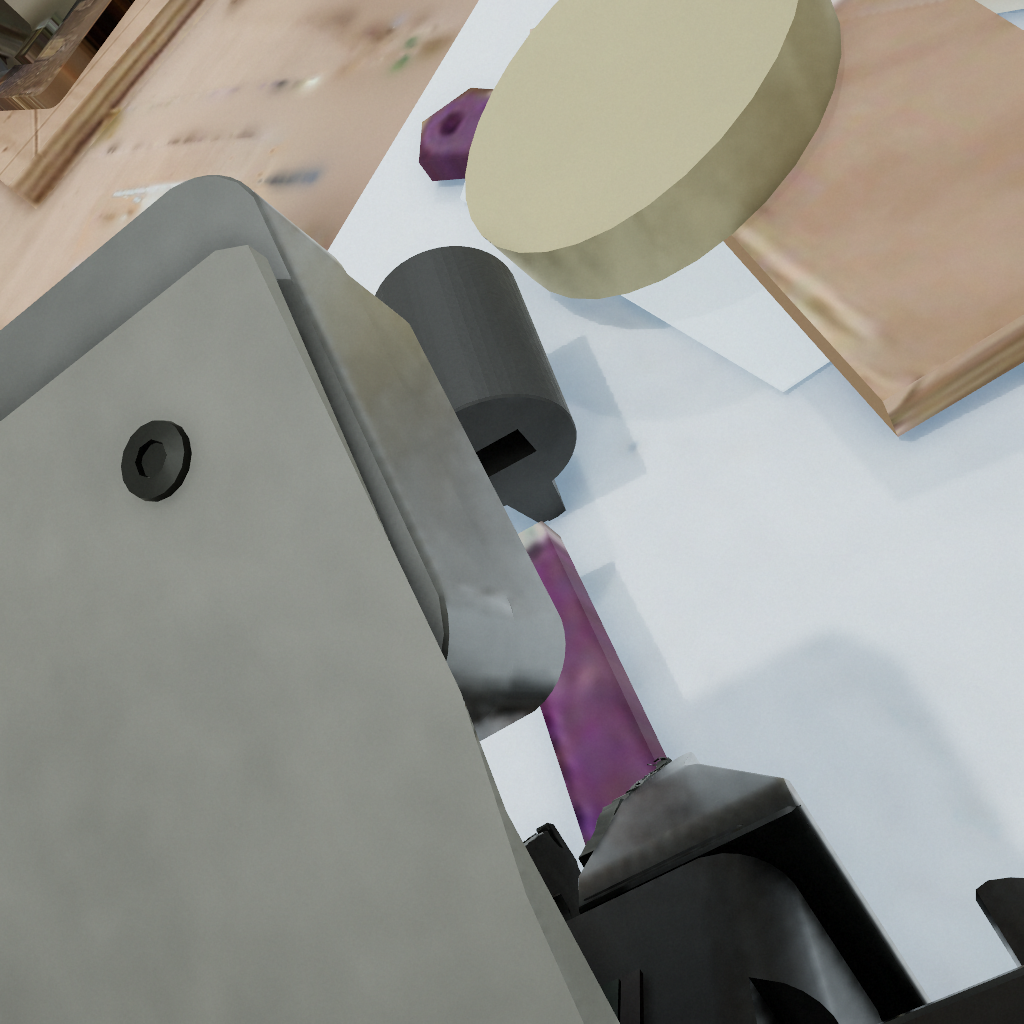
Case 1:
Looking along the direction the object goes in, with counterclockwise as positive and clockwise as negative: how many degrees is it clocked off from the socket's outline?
2.9°
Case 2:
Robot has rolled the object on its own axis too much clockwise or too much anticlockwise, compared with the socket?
anticlockwise
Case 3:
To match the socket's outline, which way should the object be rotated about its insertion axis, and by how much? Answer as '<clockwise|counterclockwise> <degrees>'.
clockwise 2.9
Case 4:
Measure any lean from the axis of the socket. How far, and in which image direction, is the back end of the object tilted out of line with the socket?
3.0° to the right
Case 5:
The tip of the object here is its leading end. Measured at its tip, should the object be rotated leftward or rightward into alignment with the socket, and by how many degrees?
Rightward, 3.0°
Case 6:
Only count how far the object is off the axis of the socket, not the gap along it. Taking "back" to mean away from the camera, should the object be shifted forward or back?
forward
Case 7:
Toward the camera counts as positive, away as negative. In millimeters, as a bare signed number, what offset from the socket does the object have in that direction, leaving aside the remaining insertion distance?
-9.3
